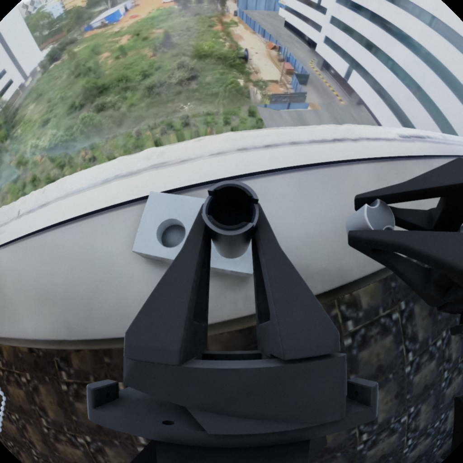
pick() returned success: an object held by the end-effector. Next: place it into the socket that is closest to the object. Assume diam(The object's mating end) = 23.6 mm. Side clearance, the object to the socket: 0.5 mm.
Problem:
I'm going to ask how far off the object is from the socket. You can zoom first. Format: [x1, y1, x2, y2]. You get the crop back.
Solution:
[190, 160, 310, 280]
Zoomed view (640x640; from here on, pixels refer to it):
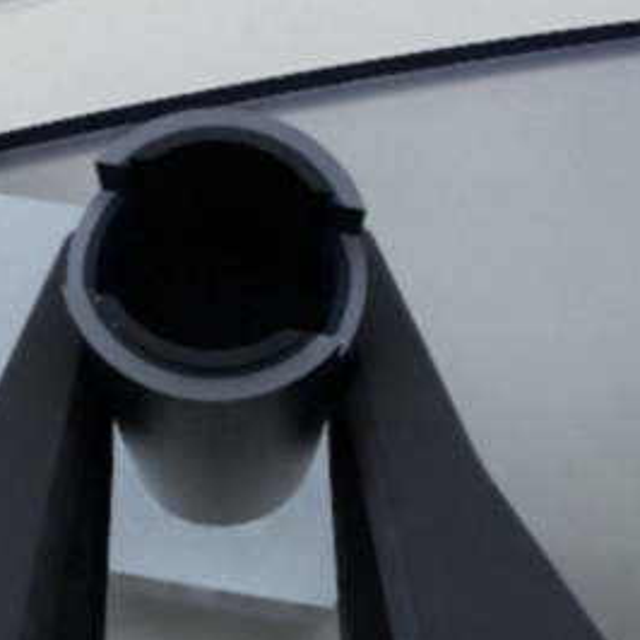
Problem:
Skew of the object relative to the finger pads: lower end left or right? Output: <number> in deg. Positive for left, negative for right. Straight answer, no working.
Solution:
0
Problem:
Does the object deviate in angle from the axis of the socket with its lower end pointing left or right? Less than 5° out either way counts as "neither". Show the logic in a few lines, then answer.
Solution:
Lower end at (222, 433)
50 mm back along its center line: (217, 295)
If it were straight, that would be at (232, 274)
The difference has a component of 15.3 px left
At about 12.01 px/mm, that's 15.3 / 12.01 = 1.3 mm
Its tail end leans asin(1.3 / 50) = 1° that way, so its lower end points right
=> neither
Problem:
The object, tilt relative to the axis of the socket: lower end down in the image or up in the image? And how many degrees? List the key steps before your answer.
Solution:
Lower end at (222, 433)
50 mm back along its center line: (217, 295)
If it were straight, that would be at (232, 274)
The difference has a component of 20.8 px down in the image
At about 11.11 px/mm, that's 20.8 / 11.11 = 1.9 mm
Its tail end leans asin(1.9 / 50) = 2° that way, so its lower end points up in the image
=> 2° up
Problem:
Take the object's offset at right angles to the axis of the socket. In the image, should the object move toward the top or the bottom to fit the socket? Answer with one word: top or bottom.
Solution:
top
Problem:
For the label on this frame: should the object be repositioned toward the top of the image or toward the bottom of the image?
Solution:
Top
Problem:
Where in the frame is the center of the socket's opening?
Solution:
(218, 444)
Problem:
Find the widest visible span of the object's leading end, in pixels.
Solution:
188
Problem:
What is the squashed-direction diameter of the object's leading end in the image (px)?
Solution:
183
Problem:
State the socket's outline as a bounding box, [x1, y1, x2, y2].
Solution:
[134, 364, 301, 527]
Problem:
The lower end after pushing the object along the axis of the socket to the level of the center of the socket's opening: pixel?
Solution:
(219, 478)
